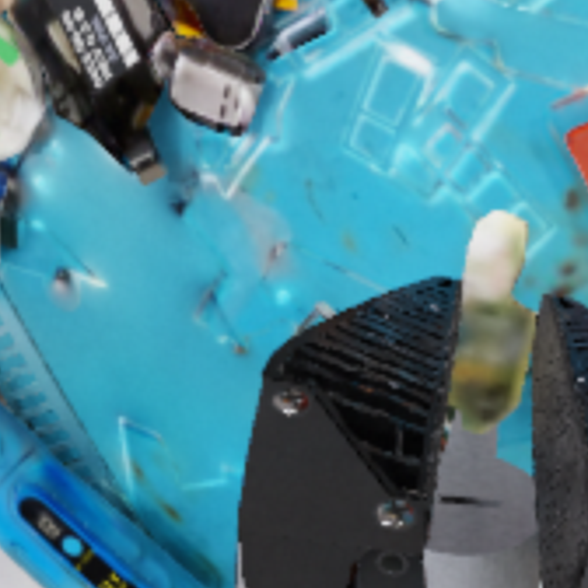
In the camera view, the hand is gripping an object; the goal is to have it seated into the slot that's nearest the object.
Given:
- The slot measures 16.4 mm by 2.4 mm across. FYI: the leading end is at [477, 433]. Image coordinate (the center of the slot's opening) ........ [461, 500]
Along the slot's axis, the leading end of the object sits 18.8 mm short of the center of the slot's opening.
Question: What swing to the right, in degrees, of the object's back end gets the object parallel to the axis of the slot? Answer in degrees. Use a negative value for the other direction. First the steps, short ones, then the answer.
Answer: Leading end at [477, 433]
30 mm back along its center line: [487, 289]
If it were straight, that would be at [486, 293]
The difference has a component of 1.2 px to the right
At about 5.6 px/mm, that's 1.2 / 5.6 = 0.2 mm
Its back end leans asin(0.2 / 30) = 0° that way
So: 0
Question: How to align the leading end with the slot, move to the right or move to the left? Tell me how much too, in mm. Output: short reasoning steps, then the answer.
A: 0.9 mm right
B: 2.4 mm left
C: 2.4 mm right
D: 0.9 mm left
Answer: Leading end at [477, 433], slot at [461, 500]
Gap along the axis ≈ 18.8 mm
Pushed straight in, it lands at [472, 511]
Its miss has a component of 11.7 px to the right
Scale that way ≈ 4.95 px/mm
Offset = 11.7 / 4.95 = 2.4 mm
So: B
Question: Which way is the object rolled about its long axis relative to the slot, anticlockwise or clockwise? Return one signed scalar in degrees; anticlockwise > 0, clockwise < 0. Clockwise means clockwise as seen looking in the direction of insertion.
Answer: 7
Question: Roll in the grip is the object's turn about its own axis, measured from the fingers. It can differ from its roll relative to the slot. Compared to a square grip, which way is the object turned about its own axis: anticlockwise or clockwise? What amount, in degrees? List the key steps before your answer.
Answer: Across its leading end, its midline runs from [462, 432] to [493, 433]
Square in the fingers, that would run from [462, 432] to [493, 434]
So it's rolled about 1° anticlockwise
So: Anticlockwise, 1°
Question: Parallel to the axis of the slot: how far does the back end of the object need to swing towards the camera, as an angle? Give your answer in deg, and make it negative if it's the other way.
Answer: 3
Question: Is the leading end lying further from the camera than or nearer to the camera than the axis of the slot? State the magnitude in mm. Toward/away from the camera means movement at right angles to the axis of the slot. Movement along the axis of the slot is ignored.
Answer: Nearer, 3.4 mm
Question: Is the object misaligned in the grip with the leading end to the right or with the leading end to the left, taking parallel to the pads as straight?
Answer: Right
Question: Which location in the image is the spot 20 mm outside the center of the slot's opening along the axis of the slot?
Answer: [466, 418]
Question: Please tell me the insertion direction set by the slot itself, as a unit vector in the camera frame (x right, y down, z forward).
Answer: [-0.08, 0.84, 0.54]
